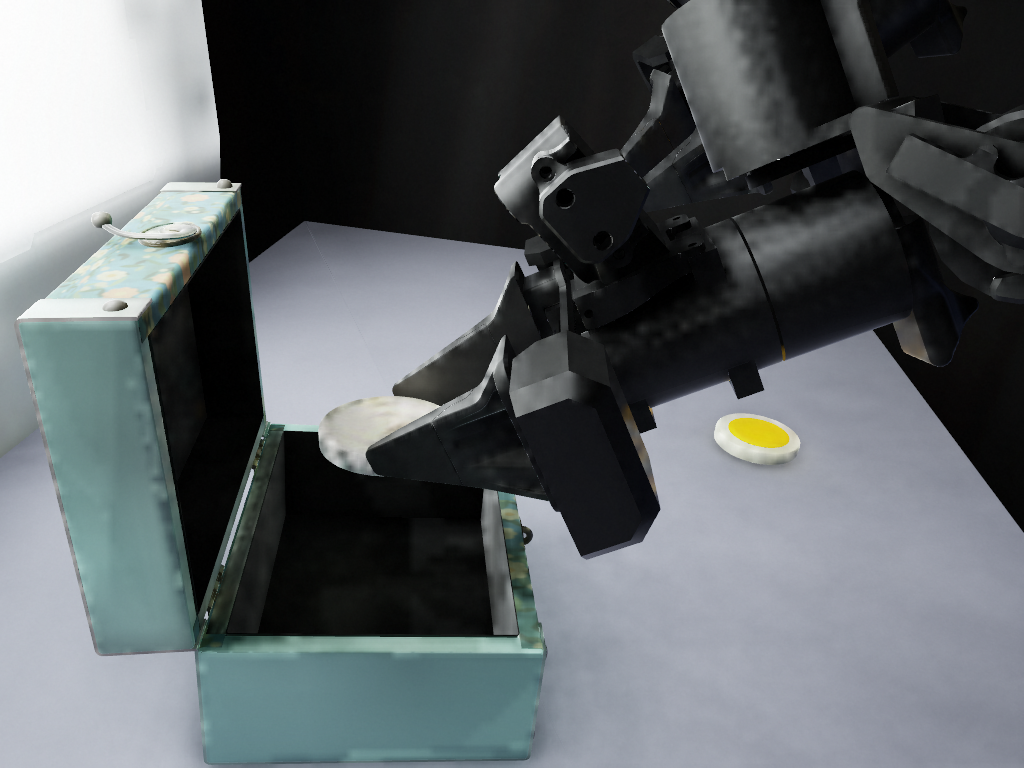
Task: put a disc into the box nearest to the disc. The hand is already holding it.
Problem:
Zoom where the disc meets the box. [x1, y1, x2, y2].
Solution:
[80, 230, 610, 760]
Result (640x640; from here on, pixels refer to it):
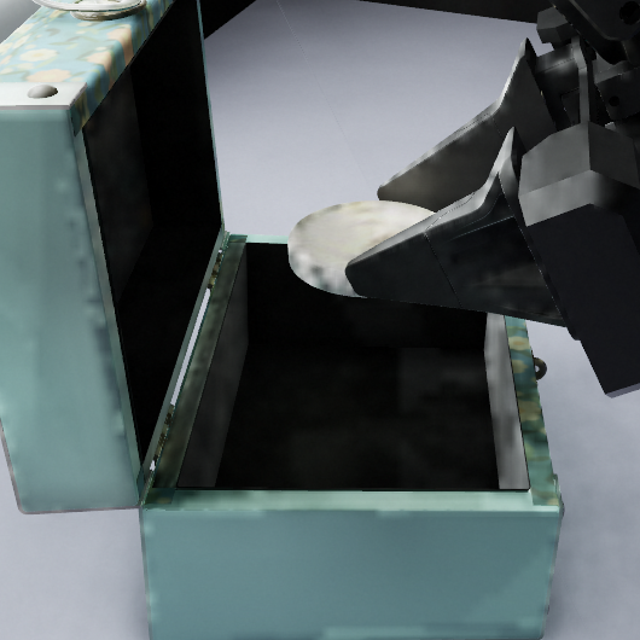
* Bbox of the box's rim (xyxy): [175, 242, 530, 490]
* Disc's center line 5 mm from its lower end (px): (373, 244)

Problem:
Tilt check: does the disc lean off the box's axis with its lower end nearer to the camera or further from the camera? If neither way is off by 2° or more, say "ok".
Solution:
Nearer

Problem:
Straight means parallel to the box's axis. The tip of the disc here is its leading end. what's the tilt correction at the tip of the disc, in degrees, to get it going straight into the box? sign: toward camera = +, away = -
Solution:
-3°

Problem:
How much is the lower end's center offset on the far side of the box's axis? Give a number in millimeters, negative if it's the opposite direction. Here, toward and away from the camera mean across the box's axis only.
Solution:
1.5

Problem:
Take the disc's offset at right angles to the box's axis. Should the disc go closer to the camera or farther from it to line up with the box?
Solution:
Closer
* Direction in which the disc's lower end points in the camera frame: [-0.06, 0.91, 0.40]
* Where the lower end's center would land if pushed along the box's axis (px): (369, 344)

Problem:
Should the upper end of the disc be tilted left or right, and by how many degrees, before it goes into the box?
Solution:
Right, 2 degrees

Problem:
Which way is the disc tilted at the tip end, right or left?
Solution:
Right
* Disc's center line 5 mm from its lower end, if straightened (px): (373, 245)
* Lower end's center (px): (373, 257)
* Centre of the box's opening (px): (366, 346)
